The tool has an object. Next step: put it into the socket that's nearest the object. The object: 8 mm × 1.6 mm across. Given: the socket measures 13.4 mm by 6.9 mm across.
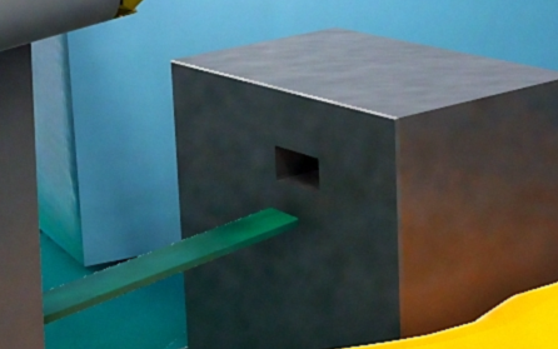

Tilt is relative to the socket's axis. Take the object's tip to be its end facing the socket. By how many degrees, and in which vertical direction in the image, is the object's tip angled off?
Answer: 4° up
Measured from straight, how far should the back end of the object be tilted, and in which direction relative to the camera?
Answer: 4°, away from the camera
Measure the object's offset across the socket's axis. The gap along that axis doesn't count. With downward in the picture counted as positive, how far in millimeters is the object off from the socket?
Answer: +8 mm
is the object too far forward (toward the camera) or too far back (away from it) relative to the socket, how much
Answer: too far back, 5 mm
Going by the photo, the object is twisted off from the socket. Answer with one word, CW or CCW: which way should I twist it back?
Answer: CCW
